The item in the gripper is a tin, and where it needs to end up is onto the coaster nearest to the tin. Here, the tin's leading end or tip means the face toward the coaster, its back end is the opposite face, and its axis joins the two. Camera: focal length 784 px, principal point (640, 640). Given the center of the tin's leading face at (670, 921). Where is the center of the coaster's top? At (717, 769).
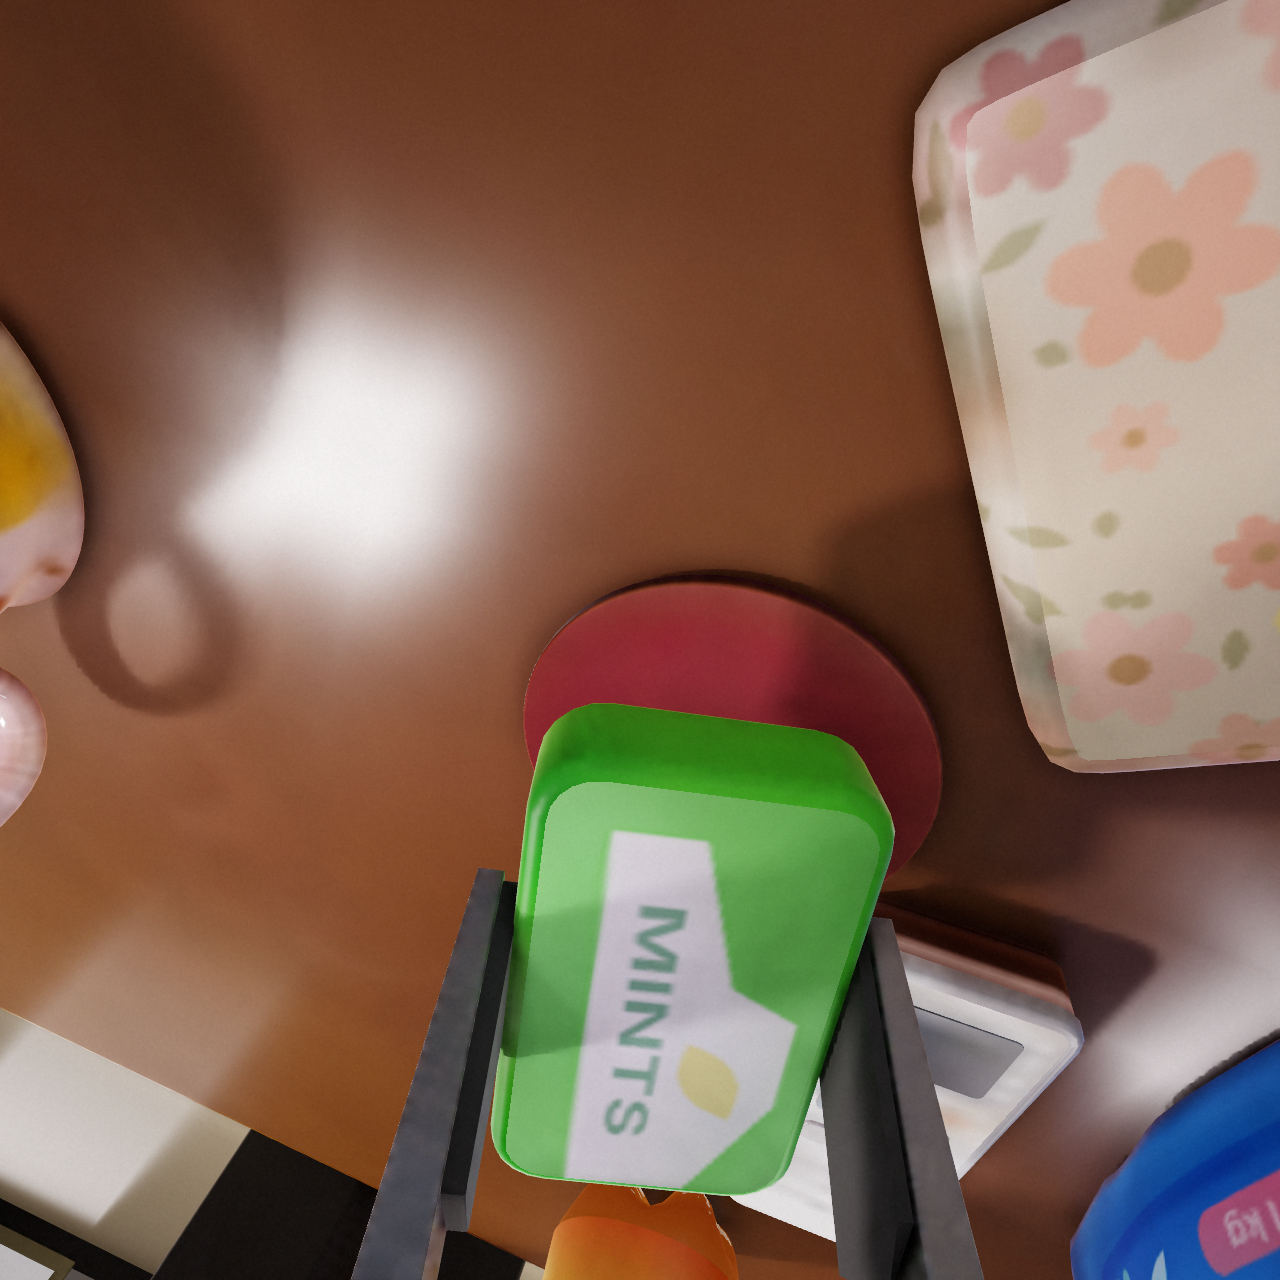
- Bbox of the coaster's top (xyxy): [523, 582, 940, 913]
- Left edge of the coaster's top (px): (521, 706)
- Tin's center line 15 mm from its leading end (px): (673, 988)
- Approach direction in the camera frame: [0.28, -0.52, 0.81]
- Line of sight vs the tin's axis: 42 degrees
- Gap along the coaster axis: 41.2 mm
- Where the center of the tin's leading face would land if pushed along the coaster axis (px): (716, 769)
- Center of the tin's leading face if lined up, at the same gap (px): (672, 921)
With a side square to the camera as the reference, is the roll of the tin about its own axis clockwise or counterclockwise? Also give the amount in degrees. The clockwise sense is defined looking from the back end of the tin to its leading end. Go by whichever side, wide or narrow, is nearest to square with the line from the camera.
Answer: 12 degrees clockwise
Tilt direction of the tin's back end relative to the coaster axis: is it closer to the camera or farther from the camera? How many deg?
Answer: 14 degrees closer
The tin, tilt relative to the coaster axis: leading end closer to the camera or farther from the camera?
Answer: Farther
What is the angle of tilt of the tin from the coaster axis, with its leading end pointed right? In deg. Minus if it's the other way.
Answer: -14
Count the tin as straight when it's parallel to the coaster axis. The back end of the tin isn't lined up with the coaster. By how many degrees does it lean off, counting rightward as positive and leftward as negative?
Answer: +14°
